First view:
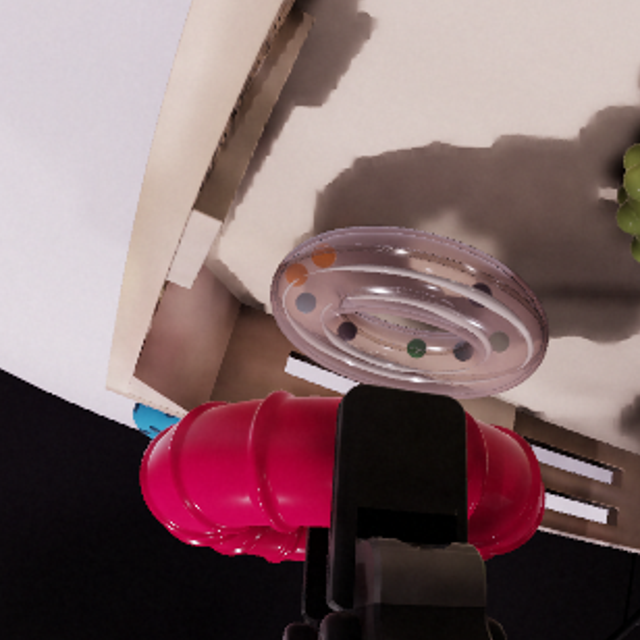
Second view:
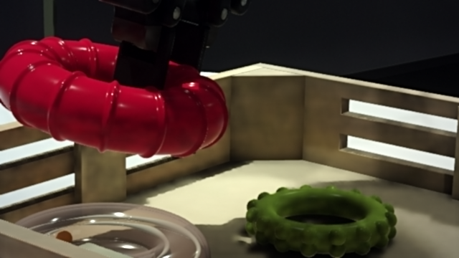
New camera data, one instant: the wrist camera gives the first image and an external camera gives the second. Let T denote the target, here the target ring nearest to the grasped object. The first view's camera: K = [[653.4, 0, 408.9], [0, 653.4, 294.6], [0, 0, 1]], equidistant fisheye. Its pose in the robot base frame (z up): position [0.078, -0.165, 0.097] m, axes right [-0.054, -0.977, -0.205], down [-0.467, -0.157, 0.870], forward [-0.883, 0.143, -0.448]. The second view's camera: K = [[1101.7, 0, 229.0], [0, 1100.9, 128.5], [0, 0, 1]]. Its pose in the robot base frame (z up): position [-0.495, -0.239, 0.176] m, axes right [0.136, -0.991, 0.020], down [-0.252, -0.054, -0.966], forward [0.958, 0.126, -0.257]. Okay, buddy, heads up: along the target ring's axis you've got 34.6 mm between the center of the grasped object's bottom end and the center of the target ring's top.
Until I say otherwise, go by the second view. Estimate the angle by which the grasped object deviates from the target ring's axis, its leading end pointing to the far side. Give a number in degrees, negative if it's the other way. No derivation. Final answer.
1
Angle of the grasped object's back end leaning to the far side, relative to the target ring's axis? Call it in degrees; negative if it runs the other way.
-1
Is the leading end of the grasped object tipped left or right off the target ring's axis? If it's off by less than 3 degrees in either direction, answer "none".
Left
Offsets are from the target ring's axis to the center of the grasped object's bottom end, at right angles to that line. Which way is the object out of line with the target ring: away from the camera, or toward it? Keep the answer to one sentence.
It is out of line away from the camera.
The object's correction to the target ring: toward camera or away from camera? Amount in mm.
Toward camera, 26.0 mm.
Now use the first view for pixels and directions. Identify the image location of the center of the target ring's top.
(399, 357)
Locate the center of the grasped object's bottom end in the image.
(346, 443)
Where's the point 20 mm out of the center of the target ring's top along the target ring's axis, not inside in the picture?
(384, 421)
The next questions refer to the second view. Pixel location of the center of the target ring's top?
(101, 230)
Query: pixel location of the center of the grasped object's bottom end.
(106, 127)
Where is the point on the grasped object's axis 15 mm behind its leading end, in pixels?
(113, 91)
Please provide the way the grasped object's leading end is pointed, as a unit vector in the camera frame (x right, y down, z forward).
[-0.22, 0.94, 0.25]
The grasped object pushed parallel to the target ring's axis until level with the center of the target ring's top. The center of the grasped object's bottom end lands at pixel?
(107, 208)
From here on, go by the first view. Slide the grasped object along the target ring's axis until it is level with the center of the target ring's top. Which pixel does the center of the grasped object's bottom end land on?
(377, 317)
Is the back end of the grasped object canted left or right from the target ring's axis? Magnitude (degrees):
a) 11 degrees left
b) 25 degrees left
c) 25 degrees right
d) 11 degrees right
d
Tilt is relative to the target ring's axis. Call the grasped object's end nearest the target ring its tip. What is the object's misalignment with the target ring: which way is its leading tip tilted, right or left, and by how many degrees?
Left, 11 degrees
